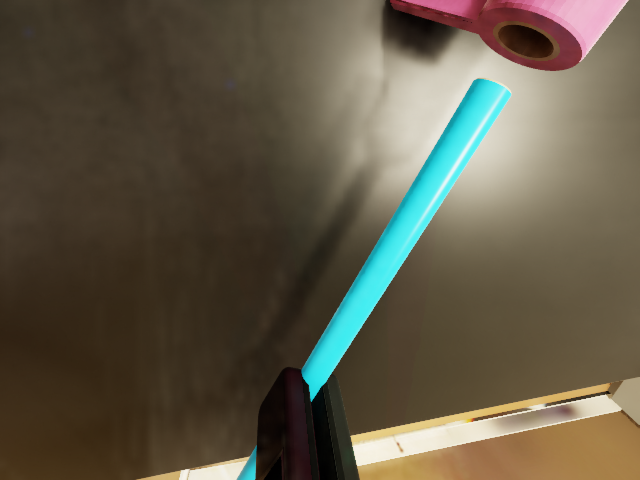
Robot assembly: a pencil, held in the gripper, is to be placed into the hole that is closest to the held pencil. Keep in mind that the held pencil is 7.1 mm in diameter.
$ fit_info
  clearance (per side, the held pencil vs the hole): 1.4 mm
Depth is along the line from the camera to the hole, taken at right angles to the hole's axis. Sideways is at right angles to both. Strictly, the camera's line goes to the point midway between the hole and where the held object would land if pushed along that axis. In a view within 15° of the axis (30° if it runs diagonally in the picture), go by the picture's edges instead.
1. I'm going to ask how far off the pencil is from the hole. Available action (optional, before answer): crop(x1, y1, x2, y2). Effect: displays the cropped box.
crop(360, 0, 620, 260)
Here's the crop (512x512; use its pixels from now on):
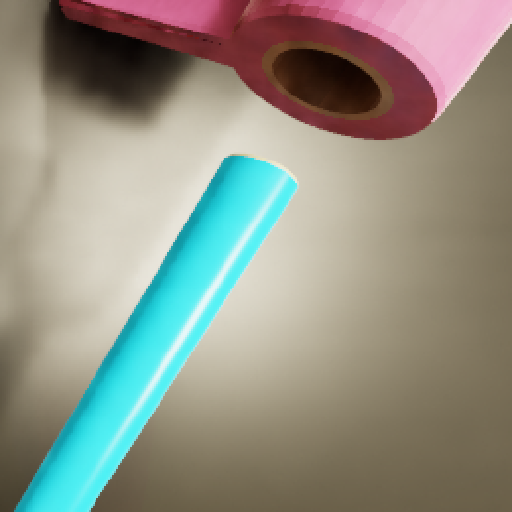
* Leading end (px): x=261, y=170
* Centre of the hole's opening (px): x=324, y=83
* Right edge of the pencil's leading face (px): x=299, y=186
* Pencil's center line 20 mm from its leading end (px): x=141, y=364
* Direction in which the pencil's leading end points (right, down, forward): [0.43, -0.84, -0.32]
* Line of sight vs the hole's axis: 68 deg
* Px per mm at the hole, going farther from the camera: 5.7
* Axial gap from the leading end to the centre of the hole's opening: 8.6 mm
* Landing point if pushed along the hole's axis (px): x=328, y=72

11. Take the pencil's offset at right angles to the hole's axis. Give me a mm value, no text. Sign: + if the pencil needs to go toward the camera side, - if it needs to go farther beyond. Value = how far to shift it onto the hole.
-1.9

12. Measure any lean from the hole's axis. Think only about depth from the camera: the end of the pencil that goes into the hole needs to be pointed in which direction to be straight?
Toward the camera

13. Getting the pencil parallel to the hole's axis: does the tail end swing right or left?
Left

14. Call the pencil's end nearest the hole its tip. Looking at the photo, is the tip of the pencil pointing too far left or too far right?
It's pointing too far left.
